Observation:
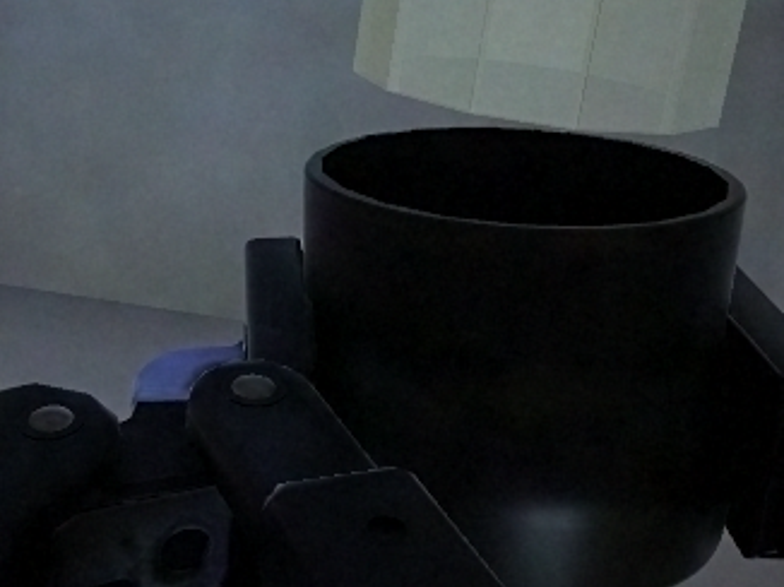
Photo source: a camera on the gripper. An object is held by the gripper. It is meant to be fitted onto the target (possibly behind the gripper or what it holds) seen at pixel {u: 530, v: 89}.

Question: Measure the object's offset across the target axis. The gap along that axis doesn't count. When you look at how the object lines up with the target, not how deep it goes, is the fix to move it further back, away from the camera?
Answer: Yes
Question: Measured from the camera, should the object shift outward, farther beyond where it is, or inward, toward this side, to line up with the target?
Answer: Outward
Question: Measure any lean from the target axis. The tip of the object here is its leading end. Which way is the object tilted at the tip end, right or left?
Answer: Left
